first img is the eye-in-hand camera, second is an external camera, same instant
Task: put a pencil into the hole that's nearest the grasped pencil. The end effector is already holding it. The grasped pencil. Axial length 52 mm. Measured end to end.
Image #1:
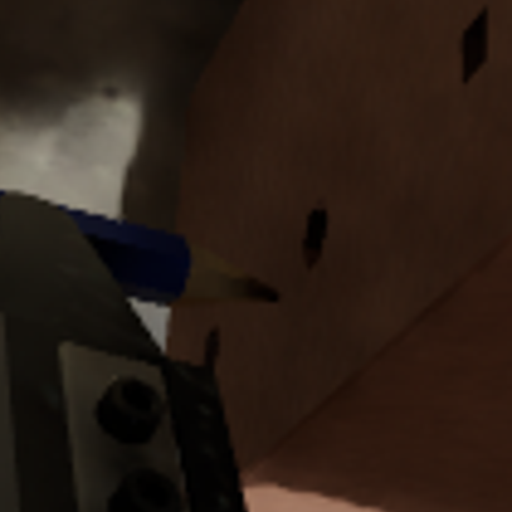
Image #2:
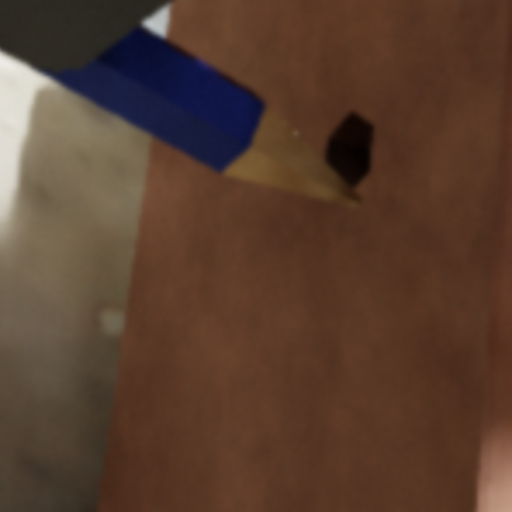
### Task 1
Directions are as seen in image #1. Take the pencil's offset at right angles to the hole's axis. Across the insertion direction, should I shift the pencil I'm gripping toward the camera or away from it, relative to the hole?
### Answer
I should shift it toward the camera.
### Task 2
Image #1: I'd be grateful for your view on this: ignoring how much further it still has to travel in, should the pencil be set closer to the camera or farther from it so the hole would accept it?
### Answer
closer
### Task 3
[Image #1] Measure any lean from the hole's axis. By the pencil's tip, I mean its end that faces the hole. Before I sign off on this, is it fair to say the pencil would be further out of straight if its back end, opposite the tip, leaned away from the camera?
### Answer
No
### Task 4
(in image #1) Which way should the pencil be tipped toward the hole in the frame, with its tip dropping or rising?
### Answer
rising
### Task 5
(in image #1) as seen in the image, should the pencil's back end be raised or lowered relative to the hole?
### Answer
it should be lowered.
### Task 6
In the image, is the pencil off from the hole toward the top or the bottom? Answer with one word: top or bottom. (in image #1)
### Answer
bottom
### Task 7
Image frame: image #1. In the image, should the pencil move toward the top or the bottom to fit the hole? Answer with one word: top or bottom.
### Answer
top
